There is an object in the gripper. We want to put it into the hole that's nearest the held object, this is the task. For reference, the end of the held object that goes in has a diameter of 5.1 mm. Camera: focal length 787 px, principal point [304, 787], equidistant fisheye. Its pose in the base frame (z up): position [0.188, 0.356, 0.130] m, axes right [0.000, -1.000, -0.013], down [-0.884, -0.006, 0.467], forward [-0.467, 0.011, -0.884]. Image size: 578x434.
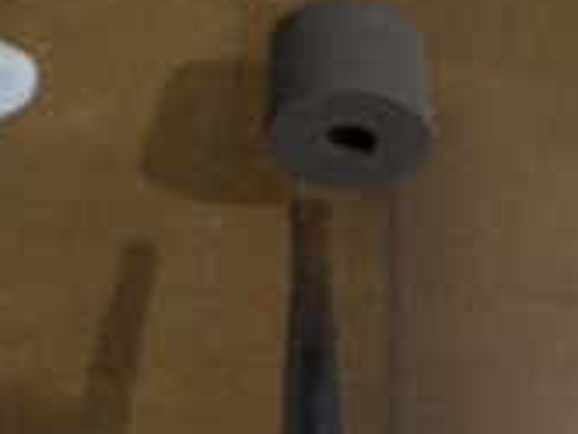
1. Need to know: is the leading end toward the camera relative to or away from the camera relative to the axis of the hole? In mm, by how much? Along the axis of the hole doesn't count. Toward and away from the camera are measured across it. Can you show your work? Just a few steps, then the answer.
Leading end at [309, 209], hole at [348, 142]
Gap along the axis ≈ 14.0 mm
Pushed straight in, it lands at [309, 127]
Its miss has a component of 15.5 px toward the camera
Scale that way ≈ 4.95 px/mm
Offset = 15.5 / 4.95 = 3.1 mm
So: Toward, 3.1 mm

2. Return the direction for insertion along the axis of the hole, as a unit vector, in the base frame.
[0.92, 0.00, -0.39]

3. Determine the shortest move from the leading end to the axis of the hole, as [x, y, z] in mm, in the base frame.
[-1.2, -4.8, -2.8]

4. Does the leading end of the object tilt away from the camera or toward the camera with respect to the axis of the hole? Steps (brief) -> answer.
If it were straight, the object would be seen about 53° from end-on
It's seen about 57° from end-on
Its tail end leans 57 - 53 = 4° away from the camera, so its leading end points toward the camera
So: Toward

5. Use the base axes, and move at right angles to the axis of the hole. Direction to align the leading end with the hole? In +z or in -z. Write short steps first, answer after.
Move right ≈ 4.7 mm, along [0.01, -1.00, 0.02]
Move away from the camera ≈ 3.1 mm, along [-0.39, -0.02, -0.92]
z: 4.7 × 0.02 + 3.1 × -0.92 = -2.8 mm
So: -z

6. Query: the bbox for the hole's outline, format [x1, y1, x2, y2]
[320, 125, 376, 158]

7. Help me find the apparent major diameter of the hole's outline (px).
56 px

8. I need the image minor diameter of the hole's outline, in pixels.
33 px

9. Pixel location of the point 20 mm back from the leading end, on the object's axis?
[308, 359]

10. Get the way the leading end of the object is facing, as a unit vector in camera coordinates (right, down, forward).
[0.01, -0.99, -0.16]

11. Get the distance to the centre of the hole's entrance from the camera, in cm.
10.9 cm

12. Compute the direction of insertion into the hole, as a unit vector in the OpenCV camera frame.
[0.00, -1.00, -0.08]

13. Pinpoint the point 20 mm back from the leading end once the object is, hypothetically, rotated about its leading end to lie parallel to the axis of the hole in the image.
[308, 354]
